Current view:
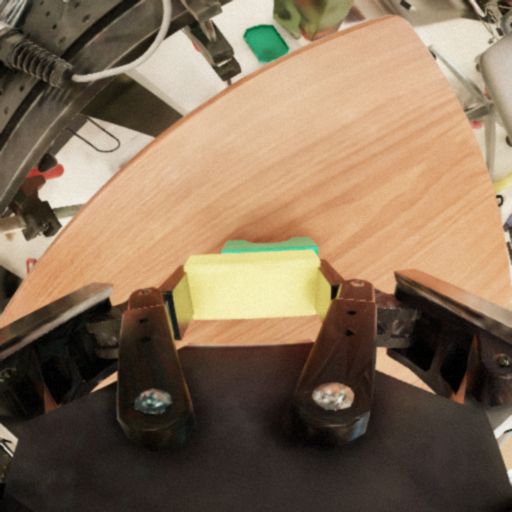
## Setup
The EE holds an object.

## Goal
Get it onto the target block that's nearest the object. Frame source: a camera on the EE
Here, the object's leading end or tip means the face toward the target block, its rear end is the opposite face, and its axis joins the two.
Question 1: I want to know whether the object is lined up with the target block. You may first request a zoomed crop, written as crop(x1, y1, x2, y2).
crop(130, 150, 340, 360)
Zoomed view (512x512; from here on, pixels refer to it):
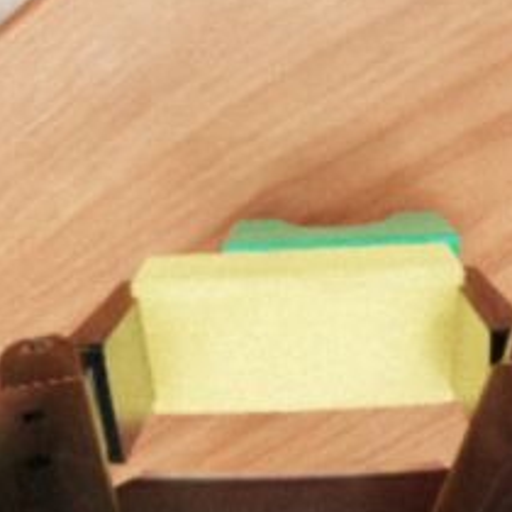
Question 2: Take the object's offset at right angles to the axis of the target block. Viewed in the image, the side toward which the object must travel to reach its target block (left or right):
Right
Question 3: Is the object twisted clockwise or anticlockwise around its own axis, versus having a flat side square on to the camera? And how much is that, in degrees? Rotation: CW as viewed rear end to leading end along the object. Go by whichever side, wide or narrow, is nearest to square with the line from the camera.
4° anticlockwise
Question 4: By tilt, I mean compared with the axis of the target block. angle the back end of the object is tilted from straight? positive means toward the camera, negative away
-6°
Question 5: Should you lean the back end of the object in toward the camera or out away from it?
toward
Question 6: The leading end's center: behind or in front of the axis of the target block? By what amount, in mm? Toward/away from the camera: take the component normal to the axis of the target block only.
8.0 mm in front
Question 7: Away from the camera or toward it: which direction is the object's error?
Toward the camera.
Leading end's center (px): [299, 313]
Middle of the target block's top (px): [343, 294]
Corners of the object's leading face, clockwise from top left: [145, 254], [448, 240], [442, 365], [165, 377]
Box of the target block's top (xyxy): [219, 233, 460, 352]
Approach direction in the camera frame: [0.01, -0.27, 0.96]
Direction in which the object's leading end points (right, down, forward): [0.00, -0.37, 0.93]
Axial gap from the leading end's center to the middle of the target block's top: 33.3 mm
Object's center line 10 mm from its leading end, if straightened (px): [298, 332]
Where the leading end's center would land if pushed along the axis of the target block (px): [302, 266]
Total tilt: 6°
